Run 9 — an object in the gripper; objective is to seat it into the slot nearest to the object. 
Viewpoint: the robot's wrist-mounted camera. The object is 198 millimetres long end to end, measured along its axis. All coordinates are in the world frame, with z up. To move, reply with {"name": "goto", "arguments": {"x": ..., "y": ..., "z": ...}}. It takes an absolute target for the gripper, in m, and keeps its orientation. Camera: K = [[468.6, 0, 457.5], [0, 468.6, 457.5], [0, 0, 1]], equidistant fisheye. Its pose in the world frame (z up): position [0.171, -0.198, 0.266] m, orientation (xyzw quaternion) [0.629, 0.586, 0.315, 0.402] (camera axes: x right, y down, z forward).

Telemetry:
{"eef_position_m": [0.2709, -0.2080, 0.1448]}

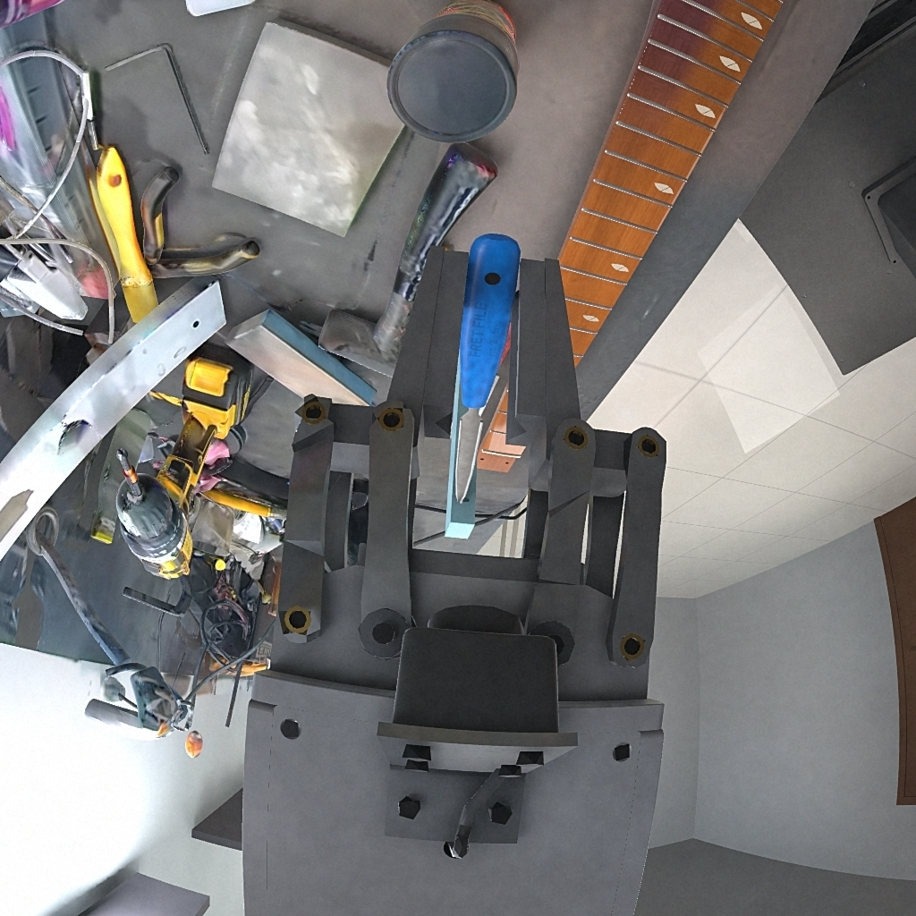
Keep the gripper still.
{"name": "goto", "arguments": {"x": 0.2709, "y": -0.2080, "z": 0.1448}}

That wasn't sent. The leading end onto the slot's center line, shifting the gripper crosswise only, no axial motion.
{"name": "goto", "arguments": {"x": 0.2714, "y": -0.2060, "z": 0.1424}}
